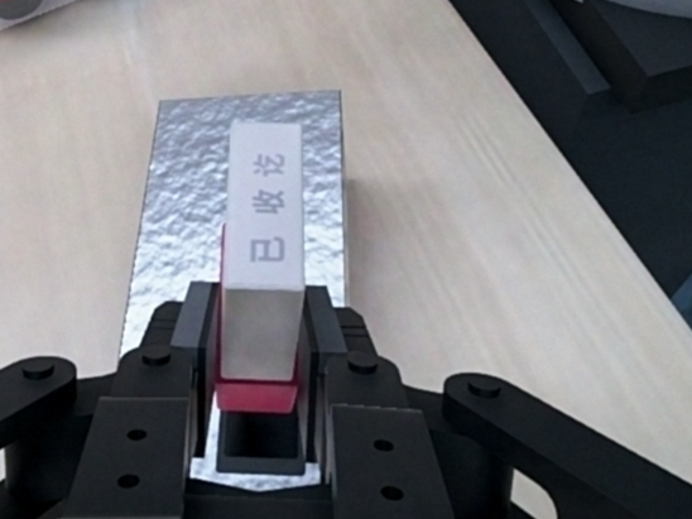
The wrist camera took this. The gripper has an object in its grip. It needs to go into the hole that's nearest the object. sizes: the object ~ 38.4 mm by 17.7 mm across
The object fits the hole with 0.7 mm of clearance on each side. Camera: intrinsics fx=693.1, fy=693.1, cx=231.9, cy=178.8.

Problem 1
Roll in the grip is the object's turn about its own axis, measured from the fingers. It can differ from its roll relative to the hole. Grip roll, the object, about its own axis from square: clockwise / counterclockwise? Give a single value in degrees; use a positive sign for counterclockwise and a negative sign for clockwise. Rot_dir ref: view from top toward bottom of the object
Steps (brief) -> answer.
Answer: Across its bottom, its midline runs from [220, 331] to [291, 334]
Square in the fingers, that would run from [220, 331] to [291, 334]
So it's rolled about 0°
Answer: 0
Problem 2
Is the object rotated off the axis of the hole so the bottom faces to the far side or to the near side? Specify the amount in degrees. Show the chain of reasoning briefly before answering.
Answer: Bottom at [255, 333]
50 mm back along its center line: [262, 240]
If it were straight, that would be at [218, 235]
The difference has a component of 18.4 px to the near side
At about 4.57 px/mm, that's 18.4 / 4.57 = 4.0 mm
Its top leans asin(4.0 / 50) = 5° that way, so its bottom points to the far side
Answer: 5° to the far side
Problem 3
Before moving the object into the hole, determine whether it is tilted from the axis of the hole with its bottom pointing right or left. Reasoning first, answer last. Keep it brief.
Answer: Bottom at [255, 333]
50 mm back along its center line: [262, 240]
If it were straight, that would be at [218, 235]
The difference has a component of 38.9 px right
At about 5.27 px/mm, that's 38.9 / 5.27 = 7.4 mm
Its top leans asin(7.4 / 50) = 9° that way, so its bottom points left
Answer: left
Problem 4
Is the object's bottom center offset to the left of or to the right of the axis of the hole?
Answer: right
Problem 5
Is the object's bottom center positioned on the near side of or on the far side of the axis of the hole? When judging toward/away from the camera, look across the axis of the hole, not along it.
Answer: far side
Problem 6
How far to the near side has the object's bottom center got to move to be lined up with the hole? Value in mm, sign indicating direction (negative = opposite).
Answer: +4.4
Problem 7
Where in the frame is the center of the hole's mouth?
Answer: [263, 380]
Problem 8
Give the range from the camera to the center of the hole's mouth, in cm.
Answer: 19.6 cm
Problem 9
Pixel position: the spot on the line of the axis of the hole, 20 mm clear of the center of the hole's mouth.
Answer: [253, 355]
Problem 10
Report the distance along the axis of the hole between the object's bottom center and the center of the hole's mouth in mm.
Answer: 21.7 mm
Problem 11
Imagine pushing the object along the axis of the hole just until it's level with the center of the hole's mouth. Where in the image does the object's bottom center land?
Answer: [266, 362]
